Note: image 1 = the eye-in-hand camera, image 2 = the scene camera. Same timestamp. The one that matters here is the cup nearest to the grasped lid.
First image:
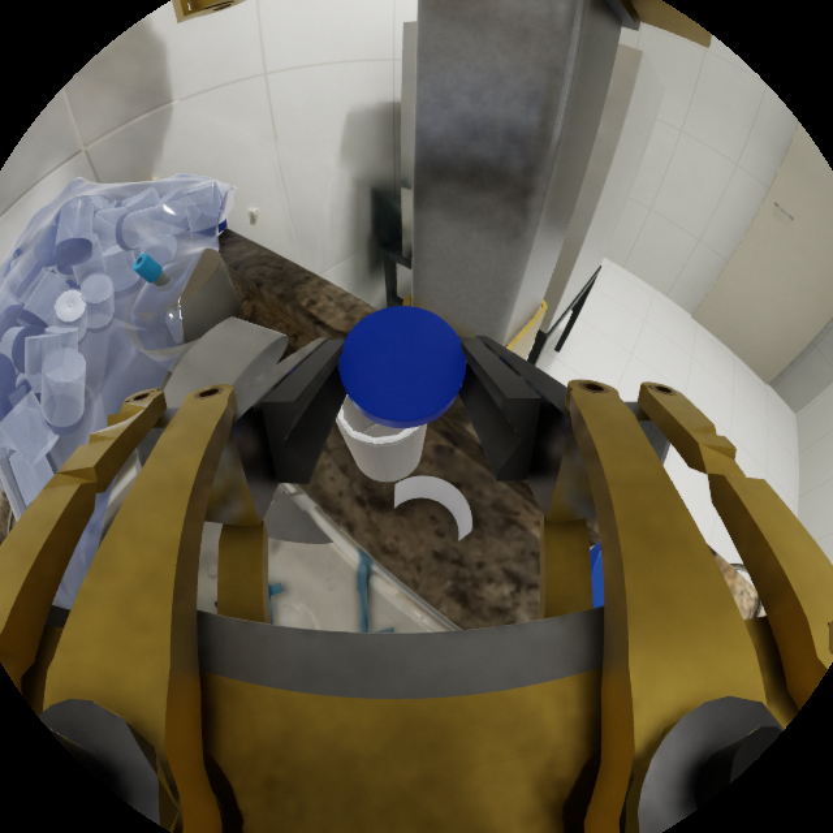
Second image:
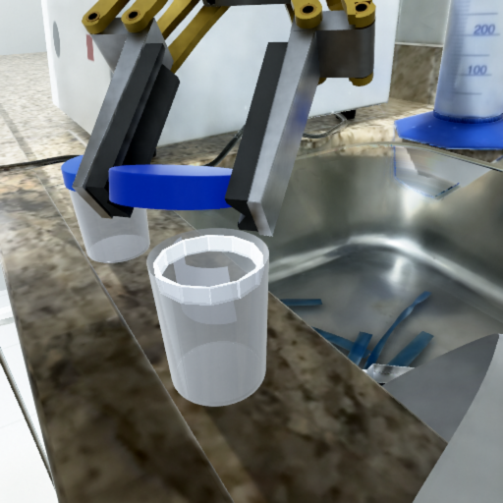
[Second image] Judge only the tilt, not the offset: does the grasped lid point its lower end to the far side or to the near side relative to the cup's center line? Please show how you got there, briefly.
Lower end at [178, 199]
10 mm back along its center line: [178, 170]
If it were straight, that would be at [174, 171]
The difference has a component of 2.2 px to the far side
At about 0.93 px/mm, that's 2.2 / 0.93 = 2.4 mm
Its upper end leans asin(2.4 / 10) = 14° that way, so its lower end points to the near side
Answer: near side
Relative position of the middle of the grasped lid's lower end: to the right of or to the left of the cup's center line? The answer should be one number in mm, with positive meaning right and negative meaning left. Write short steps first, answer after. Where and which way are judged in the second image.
Lower end at [178, 199], cup at [208, 259]
Gap along the axis ≈ 22.0 mm
Pushed straight on, it lands at [184, 255]
Its miss has a component of 23.2 px left
Scale that way ≈ 2.76 px/mm
Offset = 23.2 / 2.76 = 8.4 mm
Answer: -8.4
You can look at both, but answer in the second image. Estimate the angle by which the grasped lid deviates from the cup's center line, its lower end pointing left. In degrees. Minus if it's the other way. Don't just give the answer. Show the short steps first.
Lower end at [178, 199]
10 mm back along its center line: [178, 170]
If it were straight, that would be at [174, 171]
The difference has a component of 3.4 px right
At about 2.99 px/mm, that's 3.4 / 2.99 = 1.1 mm
Its upper end leans asin(1.1 / 10) = 6° that way, so its lower end points left
Answer: 6
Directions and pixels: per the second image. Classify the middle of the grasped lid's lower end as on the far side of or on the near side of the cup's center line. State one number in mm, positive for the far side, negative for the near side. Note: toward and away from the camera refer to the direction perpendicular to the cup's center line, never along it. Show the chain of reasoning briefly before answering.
The second image: lower end at [178, 199], cup at [208, 259]
The first image: lower end at [402, 369], cup at [381, 399]
Let g be the gap along the axis, d the offset away from the second image's camera, and s the offset to the right in the second image
s ≈ -8.4 mm
In the second image it looks 21.5 mm out along the axis: 0.87 g + 0.49 d + 0.01 s = 21.5
In the first image it looks 10.3 mm out along the axis: 0.55 g - 0.79 d - 0.26 s = 10.3
Solving: g = 22.0 mm, d = 5.0 mm
Answer: 5.0
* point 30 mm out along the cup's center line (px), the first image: [375, 355]
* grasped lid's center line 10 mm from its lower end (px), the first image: [402, 358]
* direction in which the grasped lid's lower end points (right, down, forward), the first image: [-0.03, 0.26, 0.97]
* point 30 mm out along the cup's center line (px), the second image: [201, 180]
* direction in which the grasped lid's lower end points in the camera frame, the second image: [-0.04, 0.97, 0.24]
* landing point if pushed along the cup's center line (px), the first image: [403, 401]
